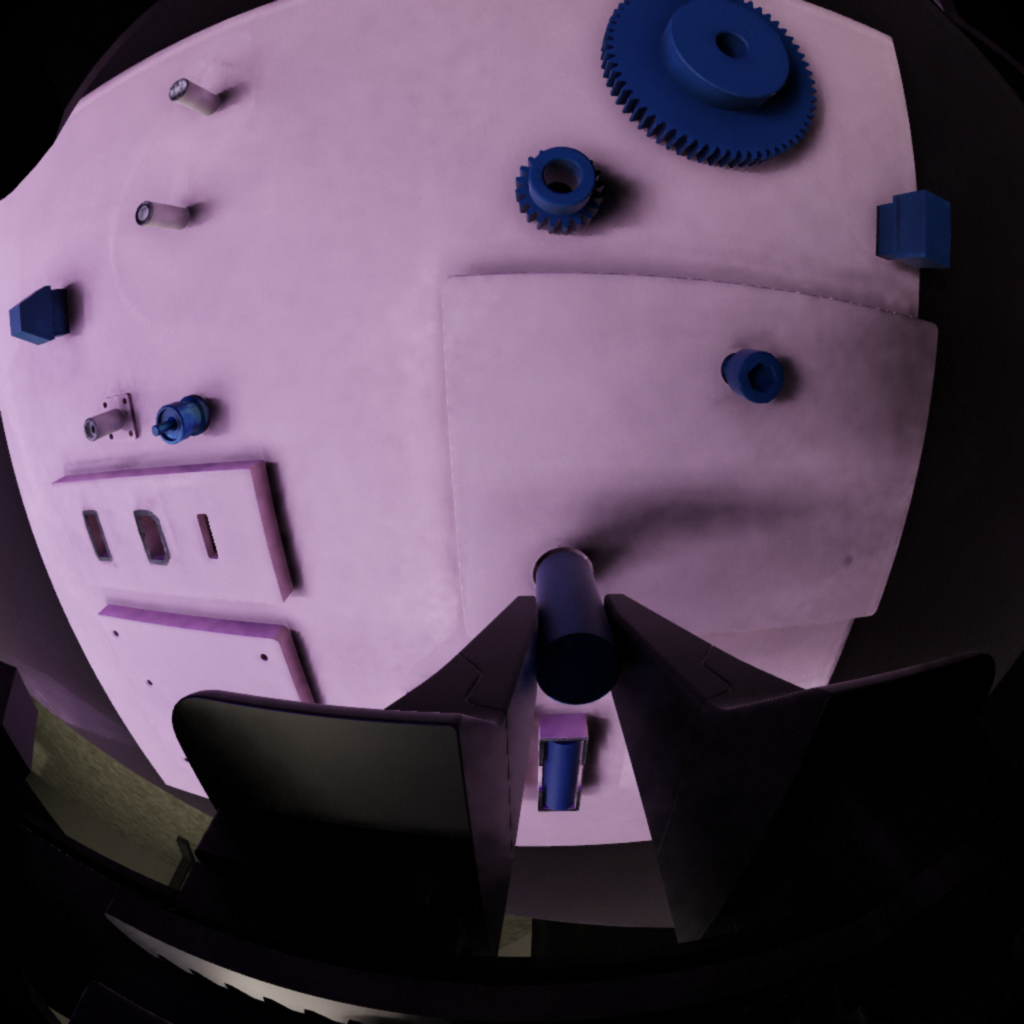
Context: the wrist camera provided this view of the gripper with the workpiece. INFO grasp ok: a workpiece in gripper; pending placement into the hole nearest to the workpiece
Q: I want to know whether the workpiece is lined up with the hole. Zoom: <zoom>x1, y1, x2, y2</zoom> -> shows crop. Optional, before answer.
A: <zoom>410, 530, 720, 840</zoom>
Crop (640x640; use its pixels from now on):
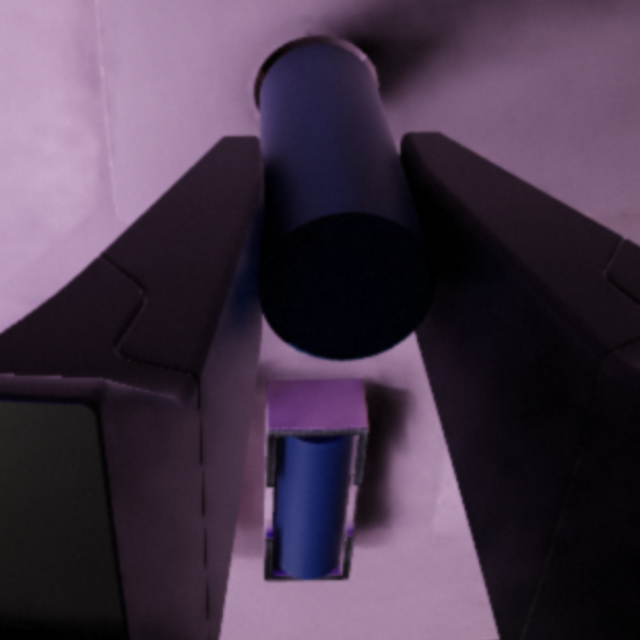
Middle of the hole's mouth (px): (316, 91)
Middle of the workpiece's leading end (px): (318, 98)
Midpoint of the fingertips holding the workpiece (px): (315, 179)
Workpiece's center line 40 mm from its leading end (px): (340, 242)
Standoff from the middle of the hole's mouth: 4.4 mm
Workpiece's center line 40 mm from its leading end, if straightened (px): (340, 300)

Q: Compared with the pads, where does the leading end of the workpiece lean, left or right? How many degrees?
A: Right, 1 deg

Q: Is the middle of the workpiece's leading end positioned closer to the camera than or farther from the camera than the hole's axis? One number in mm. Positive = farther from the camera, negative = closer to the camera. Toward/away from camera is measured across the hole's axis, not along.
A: -1.6

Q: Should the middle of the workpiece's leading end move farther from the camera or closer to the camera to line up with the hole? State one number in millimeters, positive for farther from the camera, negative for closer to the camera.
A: +1.6

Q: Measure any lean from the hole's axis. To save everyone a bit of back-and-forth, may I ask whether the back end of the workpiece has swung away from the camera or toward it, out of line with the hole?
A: Toward

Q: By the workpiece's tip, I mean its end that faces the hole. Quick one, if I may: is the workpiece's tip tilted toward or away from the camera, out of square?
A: Away
